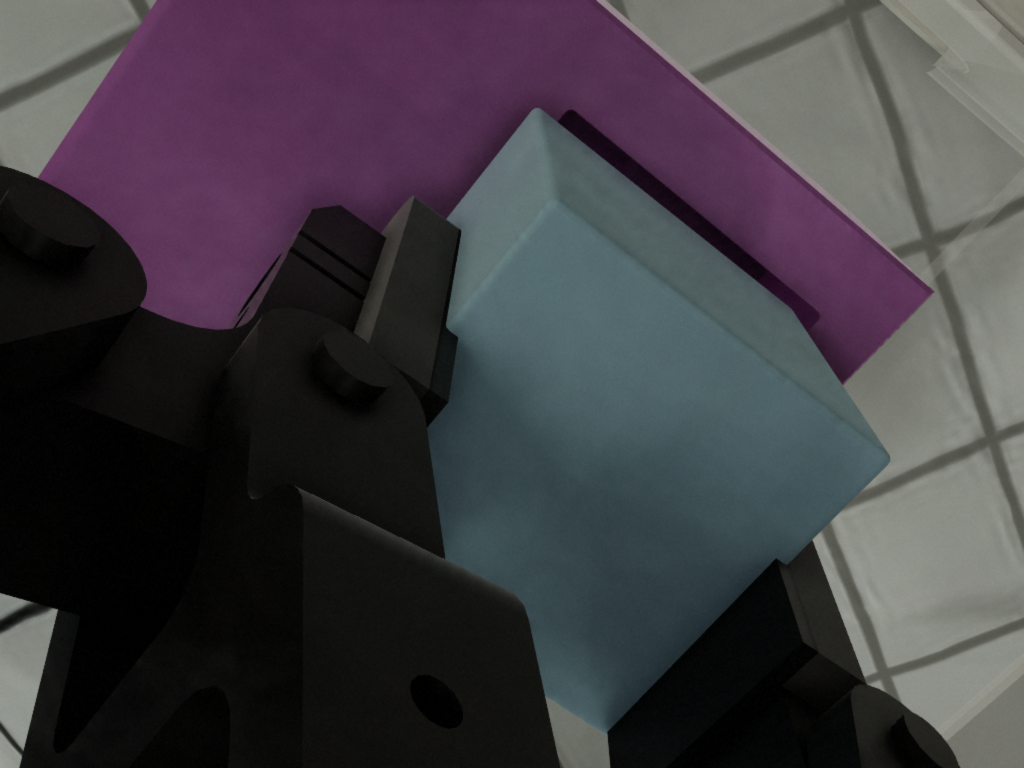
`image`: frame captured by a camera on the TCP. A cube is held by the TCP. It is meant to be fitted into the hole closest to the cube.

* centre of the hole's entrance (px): (589, 340)
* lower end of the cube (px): (561, 337)
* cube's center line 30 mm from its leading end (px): (581, 467)
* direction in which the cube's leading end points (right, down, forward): [-0.02, -0.40, 0.92]
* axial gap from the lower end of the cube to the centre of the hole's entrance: 5 mm
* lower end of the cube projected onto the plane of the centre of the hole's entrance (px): (558, 320)

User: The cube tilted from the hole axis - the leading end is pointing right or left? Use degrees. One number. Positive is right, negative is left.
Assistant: 1

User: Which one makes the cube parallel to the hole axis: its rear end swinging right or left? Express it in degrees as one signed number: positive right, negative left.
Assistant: 1

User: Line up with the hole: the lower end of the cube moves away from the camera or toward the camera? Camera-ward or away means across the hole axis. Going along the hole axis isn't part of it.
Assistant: away

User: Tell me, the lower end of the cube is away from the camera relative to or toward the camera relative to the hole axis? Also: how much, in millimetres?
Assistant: toward, 3 mm

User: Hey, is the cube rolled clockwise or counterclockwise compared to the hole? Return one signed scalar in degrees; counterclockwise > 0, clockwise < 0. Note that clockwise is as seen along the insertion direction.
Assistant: 1

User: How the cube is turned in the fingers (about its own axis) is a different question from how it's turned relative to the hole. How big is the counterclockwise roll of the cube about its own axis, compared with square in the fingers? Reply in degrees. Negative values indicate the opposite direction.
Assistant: -1
